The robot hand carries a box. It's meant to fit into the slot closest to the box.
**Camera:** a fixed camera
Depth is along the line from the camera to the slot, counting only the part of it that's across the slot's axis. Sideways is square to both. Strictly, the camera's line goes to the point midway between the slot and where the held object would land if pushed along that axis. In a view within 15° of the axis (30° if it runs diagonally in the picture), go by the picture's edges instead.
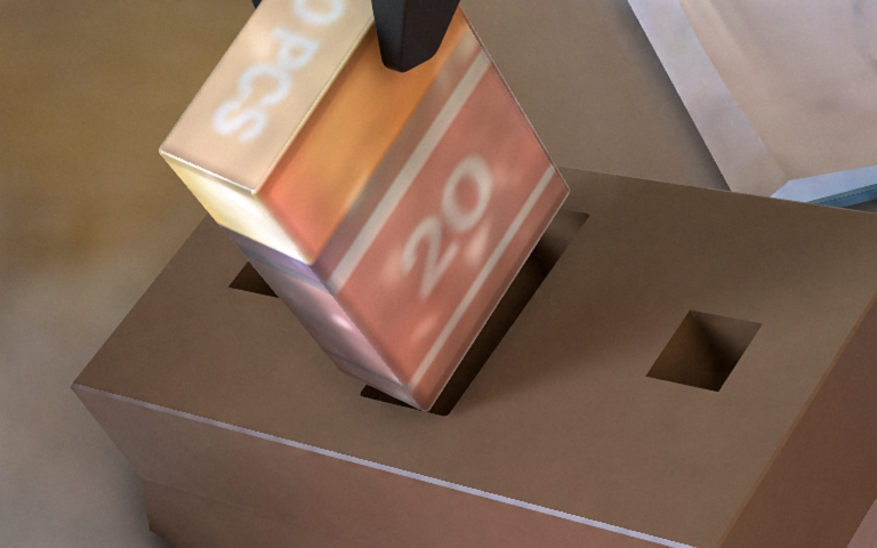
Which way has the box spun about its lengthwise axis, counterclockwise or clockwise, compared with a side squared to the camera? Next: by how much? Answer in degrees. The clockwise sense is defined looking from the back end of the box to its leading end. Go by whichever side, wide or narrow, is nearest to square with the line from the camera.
Counterclockwise, 26 deg
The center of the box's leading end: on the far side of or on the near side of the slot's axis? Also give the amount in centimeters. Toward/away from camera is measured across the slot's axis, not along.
Near side, 0.41 cm
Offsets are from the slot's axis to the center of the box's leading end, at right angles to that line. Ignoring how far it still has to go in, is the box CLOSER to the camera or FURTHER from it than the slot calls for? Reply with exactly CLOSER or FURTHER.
CLOSER
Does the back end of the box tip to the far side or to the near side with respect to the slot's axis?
Near side
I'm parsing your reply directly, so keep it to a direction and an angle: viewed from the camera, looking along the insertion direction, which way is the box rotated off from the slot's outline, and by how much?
clockwise 5°
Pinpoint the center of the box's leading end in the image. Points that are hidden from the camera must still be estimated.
[455, 279]
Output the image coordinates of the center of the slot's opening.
[475, 304]
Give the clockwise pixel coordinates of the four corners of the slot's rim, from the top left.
[501, 199], [590, 213], [447, 417], [358, 395]
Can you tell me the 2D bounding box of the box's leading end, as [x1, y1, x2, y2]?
[337, 152, 572, 413]
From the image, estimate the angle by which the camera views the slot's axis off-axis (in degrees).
51 deg
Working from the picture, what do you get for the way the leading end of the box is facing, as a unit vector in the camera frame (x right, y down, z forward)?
[0.34, 0.48, 0.81]
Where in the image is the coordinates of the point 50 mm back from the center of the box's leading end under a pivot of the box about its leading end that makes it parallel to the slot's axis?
[344, 101]
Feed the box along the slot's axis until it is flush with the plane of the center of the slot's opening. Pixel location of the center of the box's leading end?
[478, 317]
